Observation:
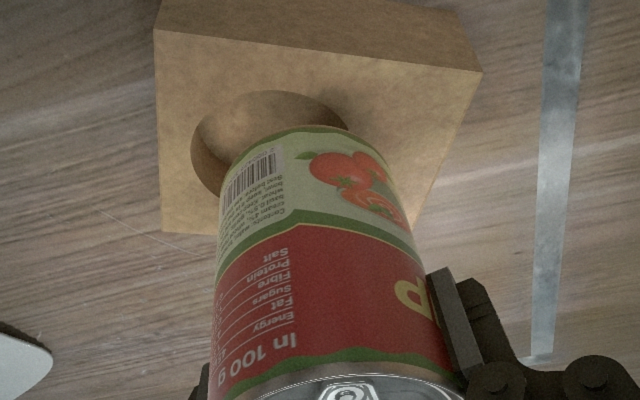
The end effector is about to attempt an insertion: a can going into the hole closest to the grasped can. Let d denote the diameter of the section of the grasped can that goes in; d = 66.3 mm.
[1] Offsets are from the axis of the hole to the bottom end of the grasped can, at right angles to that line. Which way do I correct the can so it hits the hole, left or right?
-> left
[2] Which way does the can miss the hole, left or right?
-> right
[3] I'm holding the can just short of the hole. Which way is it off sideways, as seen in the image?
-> Right.
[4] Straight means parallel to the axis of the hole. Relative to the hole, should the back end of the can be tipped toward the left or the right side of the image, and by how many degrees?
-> Toward the left side, 3 degrees
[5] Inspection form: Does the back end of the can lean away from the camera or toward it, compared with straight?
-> The back end leans 7° toward the camera.
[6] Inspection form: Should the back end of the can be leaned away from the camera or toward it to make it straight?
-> The back end should be leaned 7° away from the camera.
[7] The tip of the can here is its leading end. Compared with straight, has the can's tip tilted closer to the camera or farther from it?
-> Farther from the camera.
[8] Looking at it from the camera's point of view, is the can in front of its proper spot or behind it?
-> front
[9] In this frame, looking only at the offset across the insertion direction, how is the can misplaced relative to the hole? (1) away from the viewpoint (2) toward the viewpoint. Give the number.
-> 2
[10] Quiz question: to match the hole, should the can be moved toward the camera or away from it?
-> Away from it
